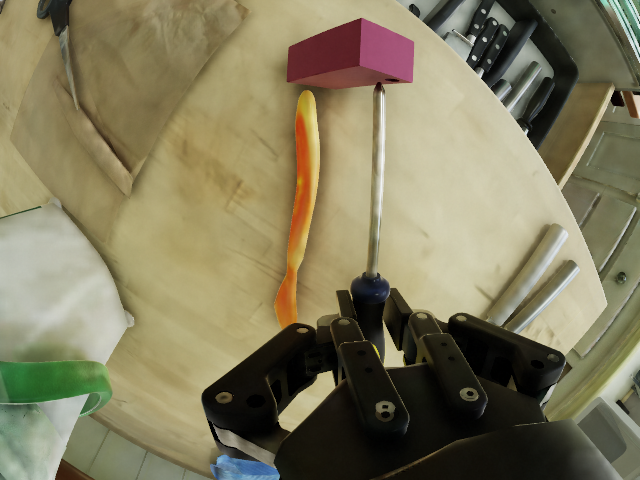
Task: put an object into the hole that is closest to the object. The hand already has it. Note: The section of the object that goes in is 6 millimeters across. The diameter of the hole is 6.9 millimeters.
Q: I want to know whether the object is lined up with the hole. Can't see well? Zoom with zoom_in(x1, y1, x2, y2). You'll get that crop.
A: zoom_in(330, 40, 430, 140)
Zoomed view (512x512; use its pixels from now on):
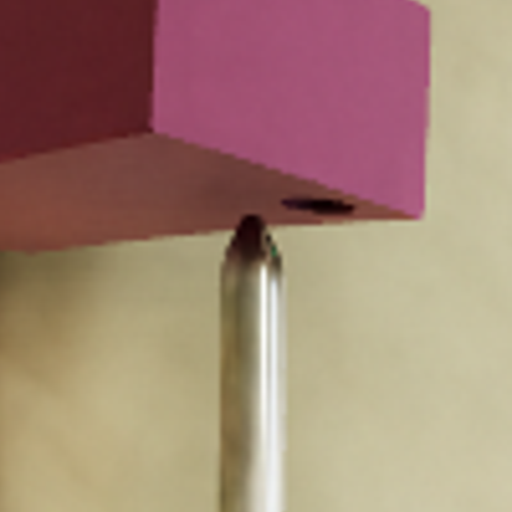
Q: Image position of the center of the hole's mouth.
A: (318, 205)
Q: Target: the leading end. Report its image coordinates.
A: (252, 216)
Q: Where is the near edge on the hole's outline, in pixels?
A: (319, 198)
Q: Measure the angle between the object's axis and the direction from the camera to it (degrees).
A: 78°
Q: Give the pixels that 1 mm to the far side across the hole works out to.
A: 2.2
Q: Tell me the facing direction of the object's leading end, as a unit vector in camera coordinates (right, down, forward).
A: [-0.01, -0.94, -0.35]
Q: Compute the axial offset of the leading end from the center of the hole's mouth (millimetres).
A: 1.6 mm
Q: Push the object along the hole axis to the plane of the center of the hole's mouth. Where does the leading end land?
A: (253, 199)
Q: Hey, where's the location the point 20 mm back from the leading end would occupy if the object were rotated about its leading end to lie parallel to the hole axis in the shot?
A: (238, 425)
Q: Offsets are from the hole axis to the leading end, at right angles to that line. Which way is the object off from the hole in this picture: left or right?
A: left
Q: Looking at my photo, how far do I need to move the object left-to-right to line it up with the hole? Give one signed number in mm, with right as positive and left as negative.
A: +6.0 mm
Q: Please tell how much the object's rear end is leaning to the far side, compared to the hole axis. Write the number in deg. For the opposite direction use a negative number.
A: 0
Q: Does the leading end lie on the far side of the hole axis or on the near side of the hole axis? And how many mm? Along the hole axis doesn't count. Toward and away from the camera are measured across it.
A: Hard to tell from this view: somewhere between 4.0 mm to the near side and 6.0 mm to the far side. I'd look again from closer, or from another side.
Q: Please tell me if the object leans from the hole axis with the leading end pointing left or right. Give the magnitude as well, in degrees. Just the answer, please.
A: Left, 3°
